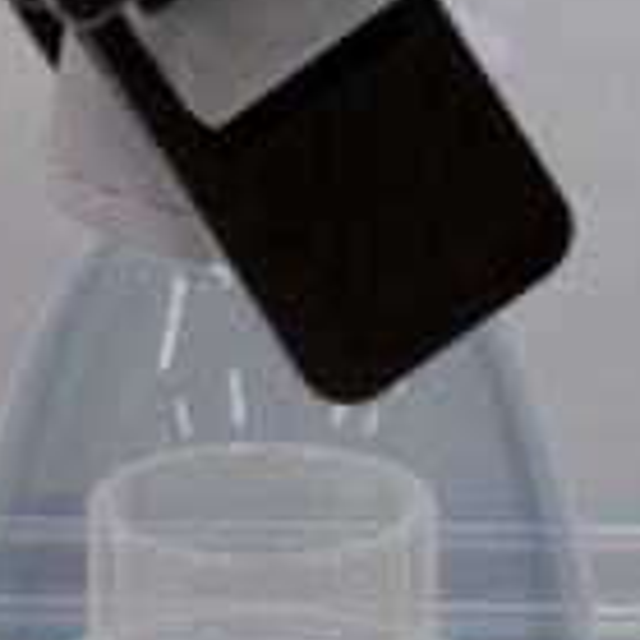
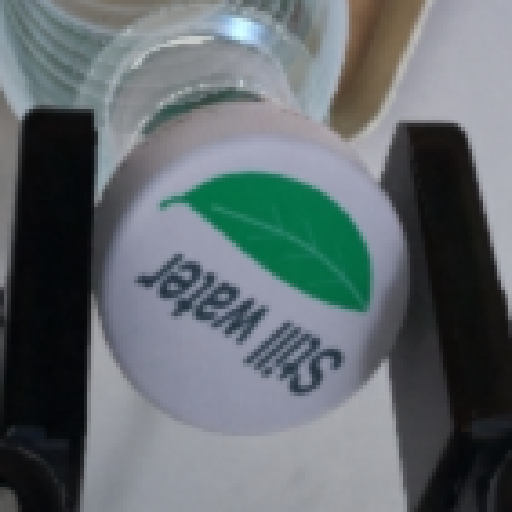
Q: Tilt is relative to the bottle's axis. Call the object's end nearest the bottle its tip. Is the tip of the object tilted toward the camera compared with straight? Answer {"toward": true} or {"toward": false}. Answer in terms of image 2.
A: {"toward": false}

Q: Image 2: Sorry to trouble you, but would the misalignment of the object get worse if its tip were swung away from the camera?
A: Yes
